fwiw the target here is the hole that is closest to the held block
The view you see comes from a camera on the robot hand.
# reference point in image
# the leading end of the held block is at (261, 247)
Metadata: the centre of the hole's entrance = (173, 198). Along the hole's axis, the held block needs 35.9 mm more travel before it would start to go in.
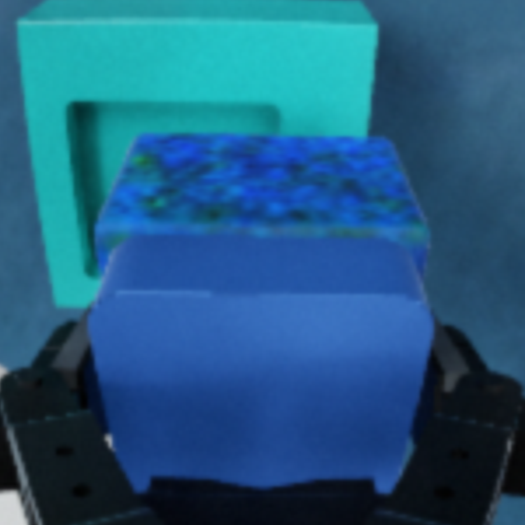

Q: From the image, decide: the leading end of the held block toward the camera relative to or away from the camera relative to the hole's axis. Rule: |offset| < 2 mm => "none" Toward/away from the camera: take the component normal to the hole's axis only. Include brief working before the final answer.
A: Leading end at (261, 247), hole at (173, 198)
Gap along the axis ≈ 35.9 mm
Pushed straight in, it lands at (260, 183)
Its miss has a component of 23.5 px toward the camera
Scale that way ≈ 2.81 px/mm
Offset = 23.5 / 2.81 = 8.4 mm
So: Toward
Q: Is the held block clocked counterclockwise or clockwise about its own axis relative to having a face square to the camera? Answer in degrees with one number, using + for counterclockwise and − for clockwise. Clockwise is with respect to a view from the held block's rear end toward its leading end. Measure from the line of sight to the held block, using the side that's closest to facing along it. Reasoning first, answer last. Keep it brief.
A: Across its leading end, its midline runs from (140, 245) to (381, 248)
Square to the camera, that would run from (140, 245) to (381, 248)
So it's rolled about 0°
So: 0
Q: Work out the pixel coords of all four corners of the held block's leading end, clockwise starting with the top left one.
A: (130, 132), (395, 137), (369, 340), (149, 337)
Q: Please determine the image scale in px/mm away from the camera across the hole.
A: 2.8
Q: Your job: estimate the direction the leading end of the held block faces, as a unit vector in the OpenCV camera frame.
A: [-0.02, -0.48, 0.88]
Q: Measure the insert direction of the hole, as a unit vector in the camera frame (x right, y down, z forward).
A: [-0.03, -0.49, 0.87]
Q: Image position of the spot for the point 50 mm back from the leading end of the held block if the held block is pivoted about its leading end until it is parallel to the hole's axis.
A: (263, 382)
